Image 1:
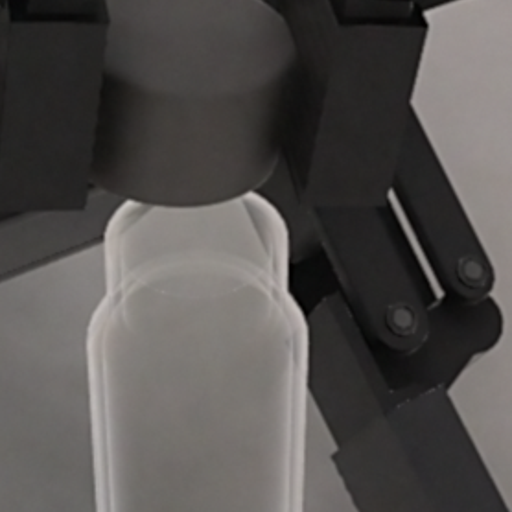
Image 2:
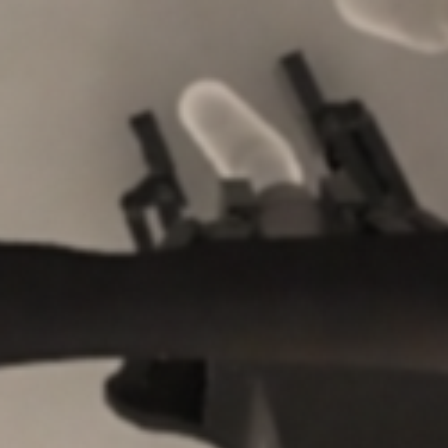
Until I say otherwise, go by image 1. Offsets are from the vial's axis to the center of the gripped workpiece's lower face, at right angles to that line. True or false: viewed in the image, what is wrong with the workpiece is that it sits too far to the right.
False

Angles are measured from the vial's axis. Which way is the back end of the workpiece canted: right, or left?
It's canted right.

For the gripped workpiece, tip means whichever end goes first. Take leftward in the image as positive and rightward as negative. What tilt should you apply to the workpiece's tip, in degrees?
-7°

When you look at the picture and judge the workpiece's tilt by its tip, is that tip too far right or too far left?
The tip is too far left.

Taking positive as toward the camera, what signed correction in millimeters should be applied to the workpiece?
+7.9 mm

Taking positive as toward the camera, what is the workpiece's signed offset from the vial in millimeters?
-7.9 mm

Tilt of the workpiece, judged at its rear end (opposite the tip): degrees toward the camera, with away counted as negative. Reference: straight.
-4°

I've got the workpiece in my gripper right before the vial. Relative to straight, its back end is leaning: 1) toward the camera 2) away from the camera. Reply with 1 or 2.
2

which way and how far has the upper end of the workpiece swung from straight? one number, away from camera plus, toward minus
+4°
